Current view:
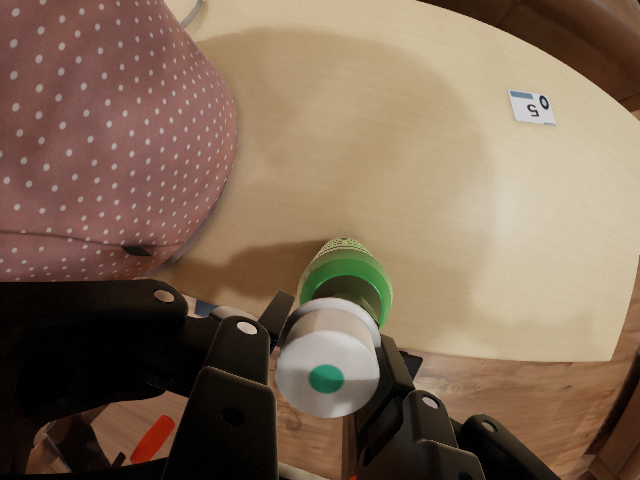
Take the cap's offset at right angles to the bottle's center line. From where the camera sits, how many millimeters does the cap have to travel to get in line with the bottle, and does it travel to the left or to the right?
6.4 mm, to the right
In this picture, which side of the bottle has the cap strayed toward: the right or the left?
It has strayed toward the left.
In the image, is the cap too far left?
Yes
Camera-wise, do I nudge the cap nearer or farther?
farther
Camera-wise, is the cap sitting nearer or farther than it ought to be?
nearer
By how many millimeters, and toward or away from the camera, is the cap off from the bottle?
4.1 mm toward the camera.
